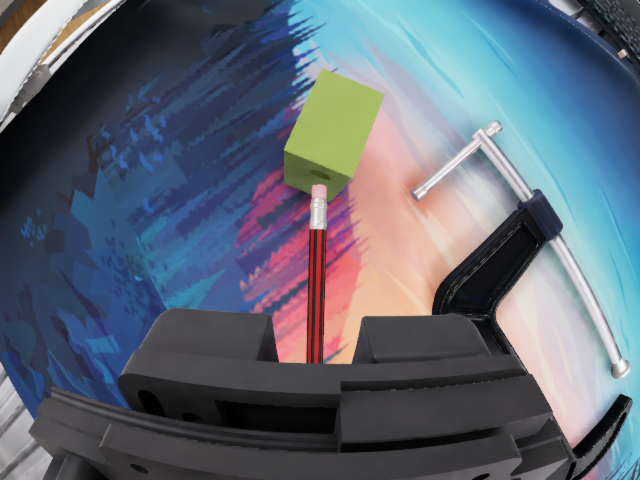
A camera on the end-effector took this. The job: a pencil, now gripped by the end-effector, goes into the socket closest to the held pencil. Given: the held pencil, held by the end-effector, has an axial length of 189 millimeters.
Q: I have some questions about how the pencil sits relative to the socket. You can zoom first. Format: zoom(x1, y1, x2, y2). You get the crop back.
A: zoom(260, 140, 380, 260)
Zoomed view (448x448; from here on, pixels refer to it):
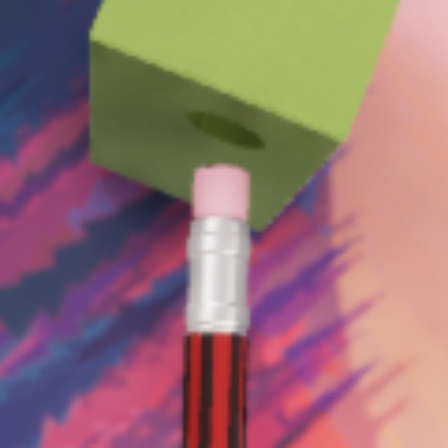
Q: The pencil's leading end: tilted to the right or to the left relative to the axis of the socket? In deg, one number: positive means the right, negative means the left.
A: -20
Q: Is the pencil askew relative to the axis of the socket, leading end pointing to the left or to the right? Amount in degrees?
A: left, 20°
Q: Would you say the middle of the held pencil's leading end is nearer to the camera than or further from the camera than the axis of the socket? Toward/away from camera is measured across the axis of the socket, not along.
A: nearer
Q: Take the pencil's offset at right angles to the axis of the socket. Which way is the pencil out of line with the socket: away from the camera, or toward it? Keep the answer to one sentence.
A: It is out of line toward the camera.
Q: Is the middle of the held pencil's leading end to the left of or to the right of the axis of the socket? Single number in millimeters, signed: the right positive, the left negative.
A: 2
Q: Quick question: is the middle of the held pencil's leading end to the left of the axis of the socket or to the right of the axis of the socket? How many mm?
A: right, 2 mm
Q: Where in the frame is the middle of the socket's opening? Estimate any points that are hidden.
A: (225, 130)
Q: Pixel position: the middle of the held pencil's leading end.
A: (221, 170)
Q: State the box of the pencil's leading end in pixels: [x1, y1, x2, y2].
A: [194, 163, 248, 176]
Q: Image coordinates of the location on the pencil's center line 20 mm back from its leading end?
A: (217, 320)
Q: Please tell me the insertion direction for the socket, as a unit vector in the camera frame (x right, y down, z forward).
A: [0.37, -0.93, 0.07]
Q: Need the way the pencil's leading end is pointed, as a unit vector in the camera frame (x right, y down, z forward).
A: [0.03, -1.00, 0.07]
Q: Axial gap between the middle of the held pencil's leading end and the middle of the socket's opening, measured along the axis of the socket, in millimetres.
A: 7 mm
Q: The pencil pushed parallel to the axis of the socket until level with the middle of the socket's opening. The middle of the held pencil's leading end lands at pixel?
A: (240, 124)
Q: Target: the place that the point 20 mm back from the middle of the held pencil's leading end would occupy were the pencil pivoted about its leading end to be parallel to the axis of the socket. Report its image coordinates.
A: (164, 309)
